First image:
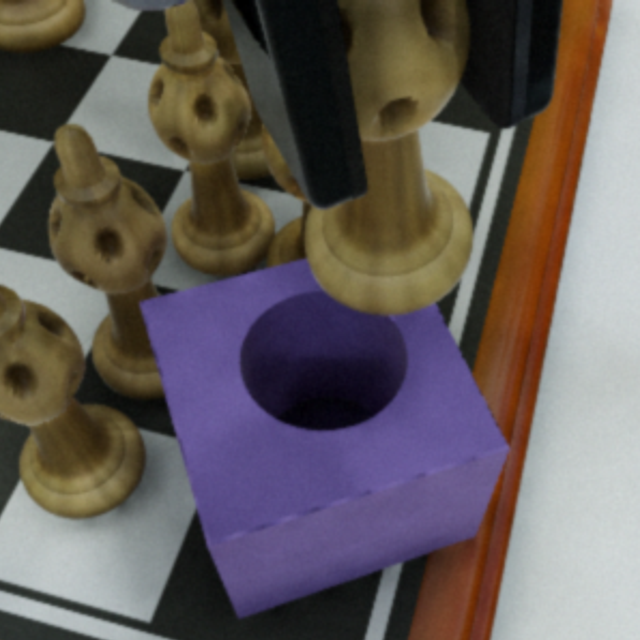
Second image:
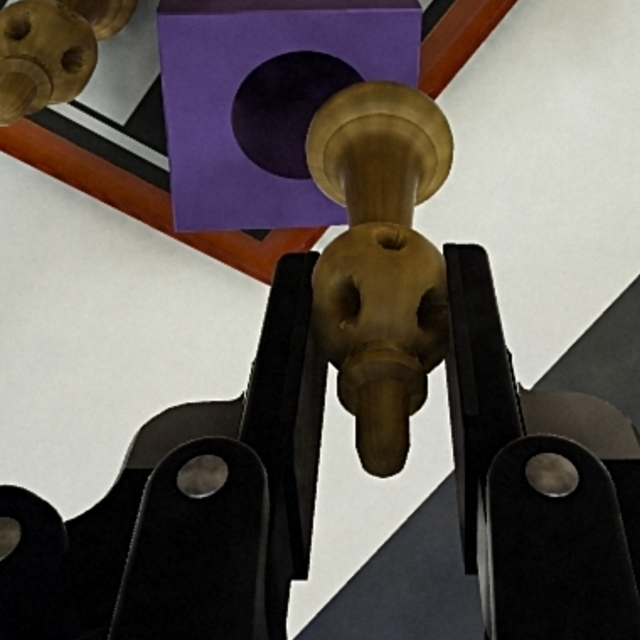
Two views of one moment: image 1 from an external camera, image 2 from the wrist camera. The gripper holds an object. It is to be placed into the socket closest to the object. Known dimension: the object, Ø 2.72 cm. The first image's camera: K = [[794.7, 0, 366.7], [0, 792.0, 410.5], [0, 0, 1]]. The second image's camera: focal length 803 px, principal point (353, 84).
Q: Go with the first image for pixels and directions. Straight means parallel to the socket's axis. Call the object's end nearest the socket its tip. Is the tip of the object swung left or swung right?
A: It's swung right.
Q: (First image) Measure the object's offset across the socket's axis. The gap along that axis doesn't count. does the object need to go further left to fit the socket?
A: yes
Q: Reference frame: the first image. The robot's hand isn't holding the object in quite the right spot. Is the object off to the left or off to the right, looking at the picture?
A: It's off to the right.
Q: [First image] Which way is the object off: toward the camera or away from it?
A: Away from the camera, 9 mm.
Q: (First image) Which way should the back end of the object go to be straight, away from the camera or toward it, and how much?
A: Away from the camera, 7 degrees.
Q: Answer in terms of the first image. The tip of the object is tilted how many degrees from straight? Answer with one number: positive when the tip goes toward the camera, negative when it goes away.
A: -7°
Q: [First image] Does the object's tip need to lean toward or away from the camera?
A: It needs to lean toward the camera.
